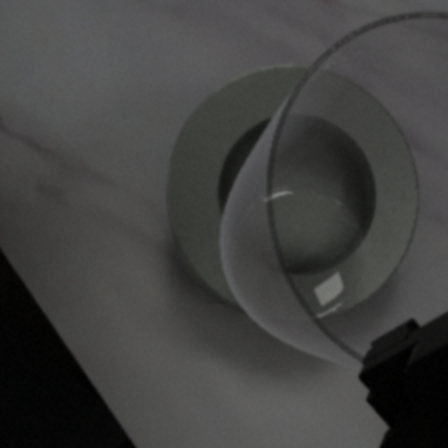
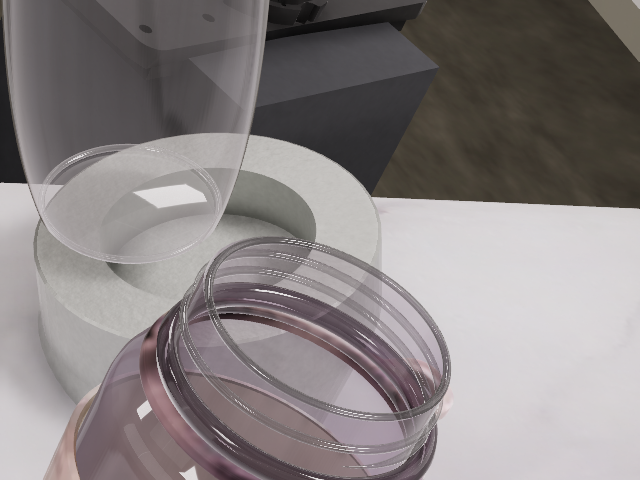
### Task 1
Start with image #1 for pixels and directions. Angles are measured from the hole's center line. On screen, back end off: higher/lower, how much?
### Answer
Higher, 6°

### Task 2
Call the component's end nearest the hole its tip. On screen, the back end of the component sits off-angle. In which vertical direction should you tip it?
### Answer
Down

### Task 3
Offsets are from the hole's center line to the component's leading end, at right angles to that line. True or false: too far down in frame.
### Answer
True

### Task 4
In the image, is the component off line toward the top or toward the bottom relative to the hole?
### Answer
Toward the bottom

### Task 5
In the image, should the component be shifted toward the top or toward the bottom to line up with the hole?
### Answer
Toward the top

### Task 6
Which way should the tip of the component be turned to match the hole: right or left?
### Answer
Right

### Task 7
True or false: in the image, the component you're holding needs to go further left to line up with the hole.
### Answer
False
